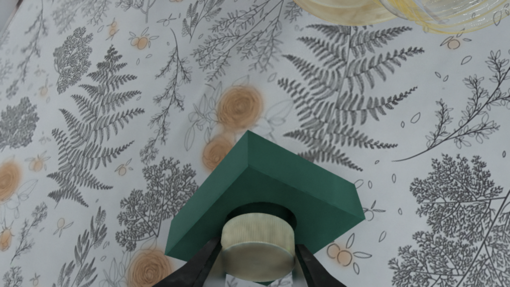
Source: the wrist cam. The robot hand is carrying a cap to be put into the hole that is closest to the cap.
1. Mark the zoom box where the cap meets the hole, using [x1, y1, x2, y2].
[150, 127, 310, 287]
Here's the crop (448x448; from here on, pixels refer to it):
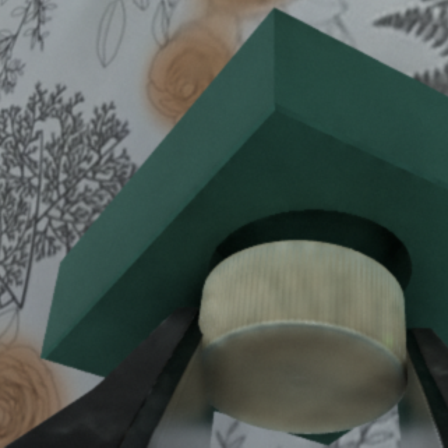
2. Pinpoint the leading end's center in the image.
[303, 302]
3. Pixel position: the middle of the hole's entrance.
[310, 274]
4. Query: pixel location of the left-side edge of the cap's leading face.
[203, 299]
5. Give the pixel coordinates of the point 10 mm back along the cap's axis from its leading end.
[300, 362]
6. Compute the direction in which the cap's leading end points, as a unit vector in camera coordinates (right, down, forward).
[0.05, -0.65, 0.76]
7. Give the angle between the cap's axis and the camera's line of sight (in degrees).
56
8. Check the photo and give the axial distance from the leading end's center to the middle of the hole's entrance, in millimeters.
3.6
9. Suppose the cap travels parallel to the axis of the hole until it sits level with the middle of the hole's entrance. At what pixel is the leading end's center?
[302, 281]
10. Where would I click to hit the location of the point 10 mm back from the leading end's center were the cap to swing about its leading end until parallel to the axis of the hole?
[304, 362]
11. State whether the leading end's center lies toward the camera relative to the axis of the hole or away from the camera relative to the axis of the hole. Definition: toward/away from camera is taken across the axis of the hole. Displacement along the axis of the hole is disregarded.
Away
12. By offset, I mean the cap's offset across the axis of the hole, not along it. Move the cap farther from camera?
No
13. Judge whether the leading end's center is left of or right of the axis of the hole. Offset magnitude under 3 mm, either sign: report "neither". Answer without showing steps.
neither
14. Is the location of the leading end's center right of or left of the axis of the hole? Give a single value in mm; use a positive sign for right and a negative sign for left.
-1.2
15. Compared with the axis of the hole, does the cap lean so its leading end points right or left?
Right
